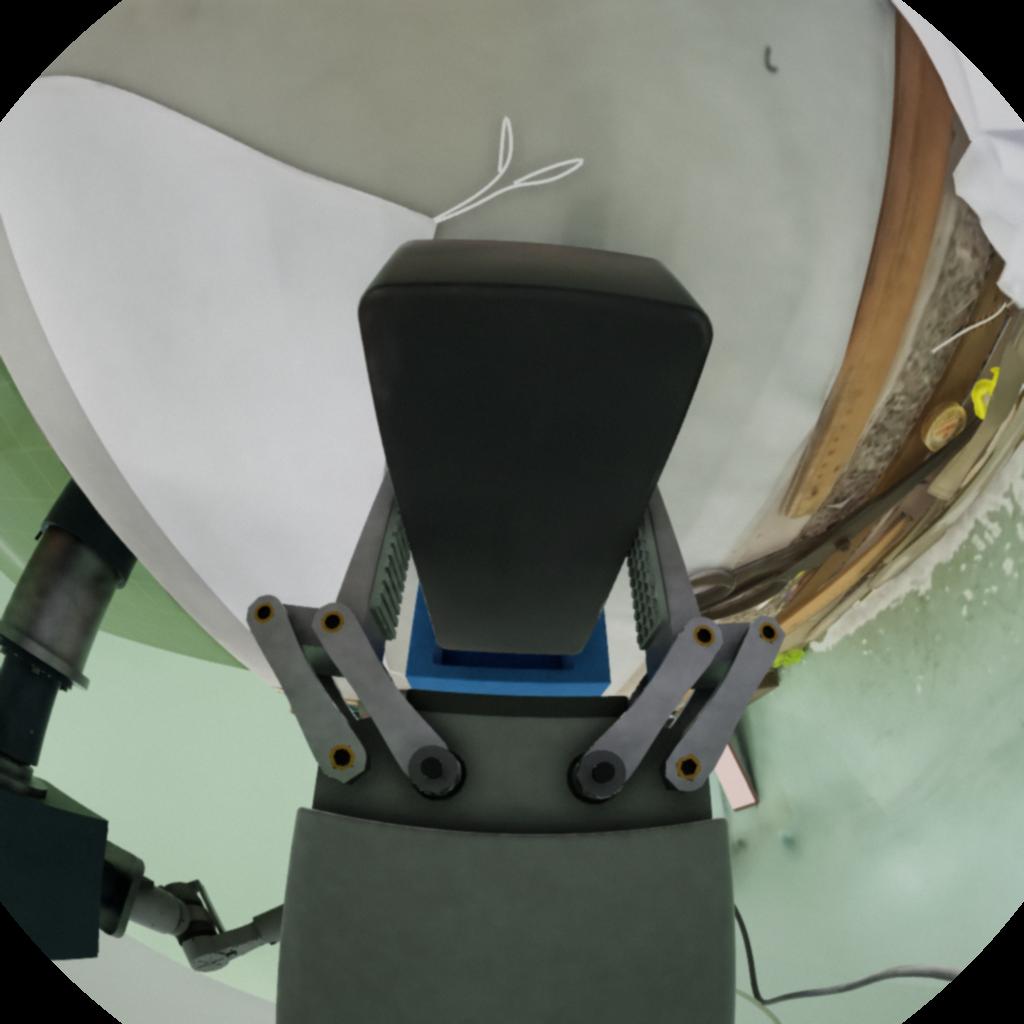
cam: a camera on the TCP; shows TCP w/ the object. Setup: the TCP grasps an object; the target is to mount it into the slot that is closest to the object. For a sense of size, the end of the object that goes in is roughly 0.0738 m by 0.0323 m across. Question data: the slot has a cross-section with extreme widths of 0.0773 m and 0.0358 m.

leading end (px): (510, 626)
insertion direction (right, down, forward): [-0.05, 0.64, 0.76]
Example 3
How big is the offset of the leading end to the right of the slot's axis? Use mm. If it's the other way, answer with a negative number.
2.9
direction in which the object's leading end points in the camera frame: [-0.04, 0.62, 0.78]
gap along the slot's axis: 16.7 mm
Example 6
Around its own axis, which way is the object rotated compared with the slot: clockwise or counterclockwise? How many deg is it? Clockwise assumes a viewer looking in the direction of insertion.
clockwise, 1°
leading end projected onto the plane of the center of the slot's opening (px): (509, 639)
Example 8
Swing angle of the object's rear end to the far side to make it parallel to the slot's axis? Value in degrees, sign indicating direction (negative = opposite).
2
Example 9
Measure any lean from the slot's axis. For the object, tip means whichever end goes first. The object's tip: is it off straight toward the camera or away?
Away, by 2°.
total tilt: 2°
